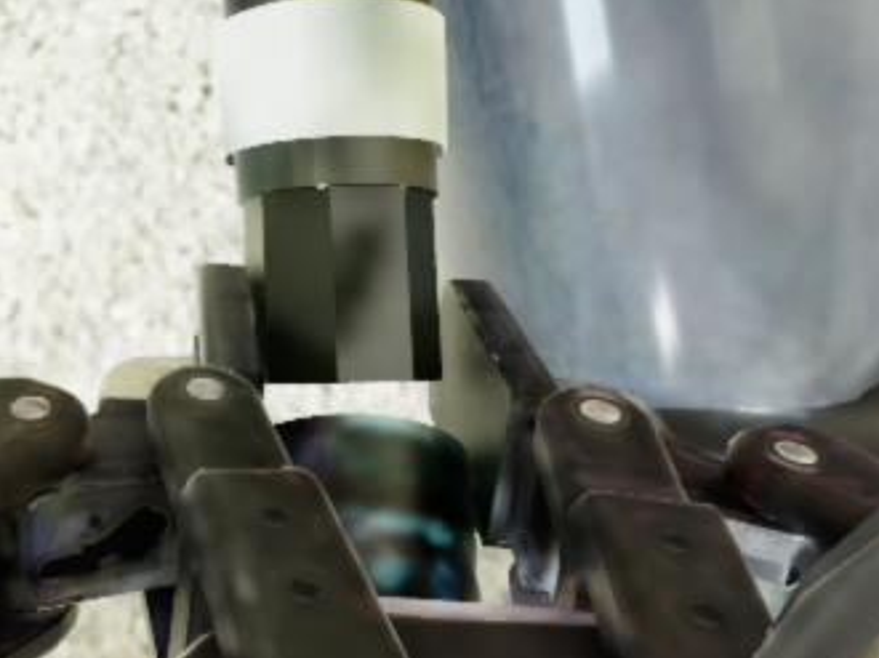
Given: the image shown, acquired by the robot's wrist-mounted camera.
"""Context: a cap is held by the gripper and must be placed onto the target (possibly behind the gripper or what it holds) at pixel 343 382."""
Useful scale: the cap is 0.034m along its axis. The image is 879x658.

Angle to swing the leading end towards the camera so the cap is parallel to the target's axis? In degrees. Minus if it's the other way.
27

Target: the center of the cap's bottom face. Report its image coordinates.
[349, 461]

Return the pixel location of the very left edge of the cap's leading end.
[234, 462]

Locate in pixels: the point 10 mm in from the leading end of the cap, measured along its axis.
[352, 535]

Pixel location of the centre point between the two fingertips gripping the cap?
[337, 328]

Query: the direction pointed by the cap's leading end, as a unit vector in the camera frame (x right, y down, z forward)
[0.05, -0.82, 0.57]

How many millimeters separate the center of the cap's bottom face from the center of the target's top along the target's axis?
10.6 mm

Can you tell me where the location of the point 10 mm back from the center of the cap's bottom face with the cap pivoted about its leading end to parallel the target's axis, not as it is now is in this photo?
[352, 538]

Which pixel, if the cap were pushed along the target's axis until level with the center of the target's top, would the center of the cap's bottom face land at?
[345, 382]

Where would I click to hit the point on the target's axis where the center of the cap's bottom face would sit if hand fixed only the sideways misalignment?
[346, 462]
